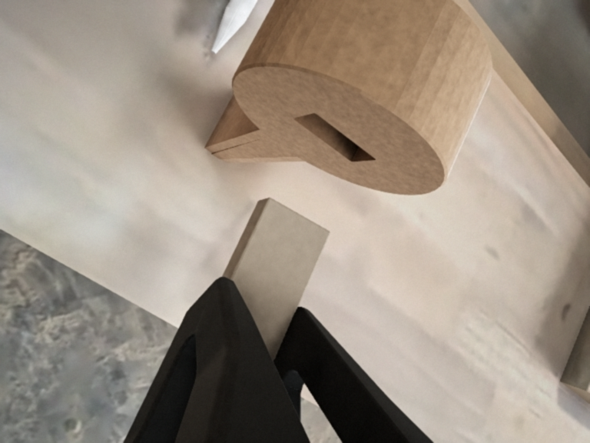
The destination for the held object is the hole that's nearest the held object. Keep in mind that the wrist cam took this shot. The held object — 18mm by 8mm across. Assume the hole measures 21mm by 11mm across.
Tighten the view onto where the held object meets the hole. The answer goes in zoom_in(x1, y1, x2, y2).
zoom_in(110, 40, 450, 380)
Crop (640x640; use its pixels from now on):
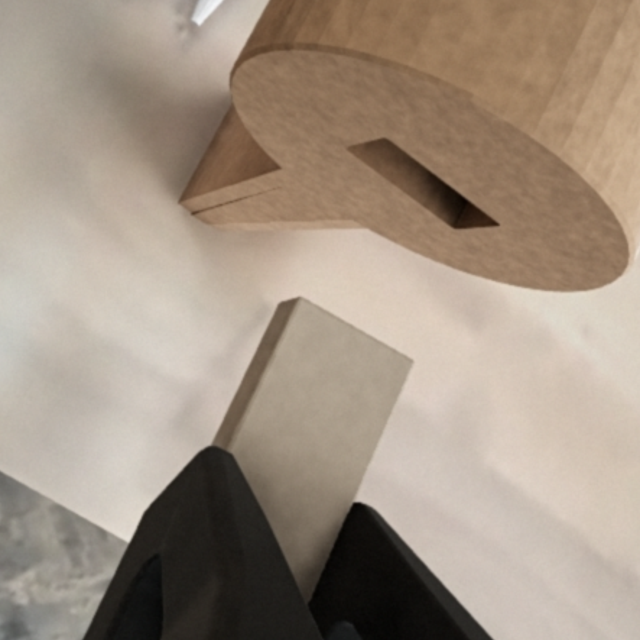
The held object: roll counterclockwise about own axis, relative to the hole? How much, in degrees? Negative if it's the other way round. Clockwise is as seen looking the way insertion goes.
8
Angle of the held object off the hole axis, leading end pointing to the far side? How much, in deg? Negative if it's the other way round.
3
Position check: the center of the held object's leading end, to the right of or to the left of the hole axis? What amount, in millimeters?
0 mm
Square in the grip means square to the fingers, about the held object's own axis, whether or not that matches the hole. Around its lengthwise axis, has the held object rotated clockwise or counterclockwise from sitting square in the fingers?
Counterclockwise
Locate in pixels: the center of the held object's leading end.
(347, 330)
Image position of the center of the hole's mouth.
(422, 186)
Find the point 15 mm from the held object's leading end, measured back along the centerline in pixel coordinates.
(299, 435)
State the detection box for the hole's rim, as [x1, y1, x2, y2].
[343, 137, 501, 229]
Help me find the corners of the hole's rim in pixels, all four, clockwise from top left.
(343, 147), (385, 137), (501, 225), (454, 229)
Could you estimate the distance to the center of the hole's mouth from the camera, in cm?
13.1 cm
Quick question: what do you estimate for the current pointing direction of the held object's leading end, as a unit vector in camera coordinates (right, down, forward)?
[0.40, -0.89, 0.23]
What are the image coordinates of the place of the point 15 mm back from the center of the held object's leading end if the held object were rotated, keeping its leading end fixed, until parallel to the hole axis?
(296, 434)
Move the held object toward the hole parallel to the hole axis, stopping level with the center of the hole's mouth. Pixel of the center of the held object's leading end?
(419, 186)
